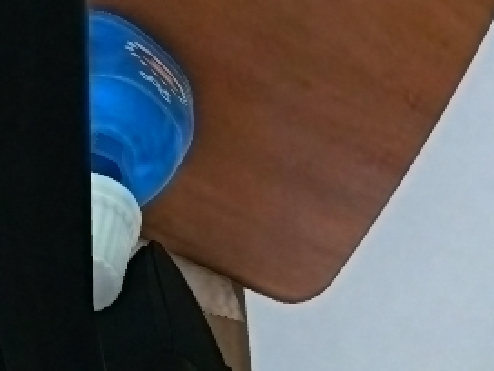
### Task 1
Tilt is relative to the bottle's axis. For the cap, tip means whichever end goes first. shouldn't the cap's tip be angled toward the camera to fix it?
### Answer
no

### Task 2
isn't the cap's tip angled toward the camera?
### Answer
yes

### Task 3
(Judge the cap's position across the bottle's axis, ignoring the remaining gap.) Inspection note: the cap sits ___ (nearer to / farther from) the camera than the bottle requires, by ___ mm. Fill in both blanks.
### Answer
Nearer to, 1.9 mm

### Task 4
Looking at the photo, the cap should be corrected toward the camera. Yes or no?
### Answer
No
